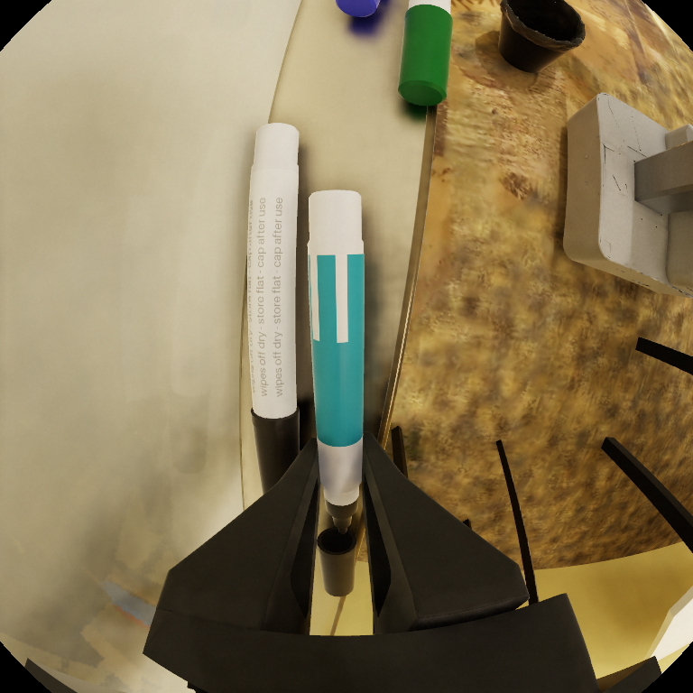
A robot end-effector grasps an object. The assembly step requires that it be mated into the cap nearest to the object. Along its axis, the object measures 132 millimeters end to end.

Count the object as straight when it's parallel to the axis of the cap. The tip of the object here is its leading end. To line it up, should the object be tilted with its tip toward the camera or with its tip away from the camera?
Tilt it 6° with its tip toward the camera.
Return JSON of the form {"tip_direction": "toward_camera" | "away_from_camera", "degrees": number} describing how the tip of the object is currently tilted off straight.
{"tip_direction": "away_from_camera", "degrees": 6}
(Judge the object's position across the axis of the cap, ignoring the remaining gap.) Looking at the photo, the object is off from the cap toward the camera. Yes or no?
No
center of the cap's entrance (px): (336, 540)
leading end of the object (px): (342, 533)
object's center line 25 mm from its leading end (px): (341, 496)
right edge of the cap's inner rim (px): (352, 539)
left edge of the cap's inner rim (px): (320, 540)
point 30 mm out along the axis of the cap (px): (334, 491)
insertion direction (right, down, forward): [0.01, 0.97, 0.23]
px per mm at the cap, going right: 2.3
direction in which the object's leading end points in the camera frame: [0.01, 0.94, 0.33]
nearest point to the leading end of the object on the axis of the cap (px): (336, 536)
